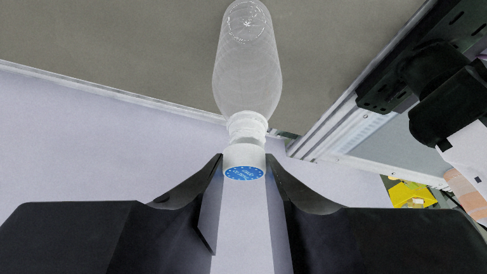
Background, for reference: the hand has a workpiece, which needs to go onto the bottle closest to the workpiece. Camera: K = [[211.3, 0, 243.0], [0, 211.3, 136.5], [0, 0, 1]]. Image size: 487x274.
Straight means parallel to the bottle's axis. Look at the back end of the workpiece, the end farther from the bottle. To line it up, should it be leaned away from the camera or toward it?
Toward it

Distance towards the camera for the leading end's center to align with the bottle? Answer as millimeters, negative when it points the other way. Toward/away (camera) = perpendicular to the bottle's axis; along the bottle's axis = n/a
2.7

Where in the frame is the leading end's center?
(244, 153)

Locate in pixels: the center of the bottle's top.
(247, 147)

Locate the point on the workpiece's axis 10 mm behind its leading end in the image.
(244, 166)

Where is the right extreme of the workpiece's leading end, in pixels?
(265, 153)

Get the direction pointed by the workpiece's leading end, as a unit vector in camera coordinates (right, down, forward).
[0.01, -0.85, 0.52]

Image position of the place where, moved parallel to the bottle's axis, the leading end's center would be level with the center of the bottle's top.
(244, 149)
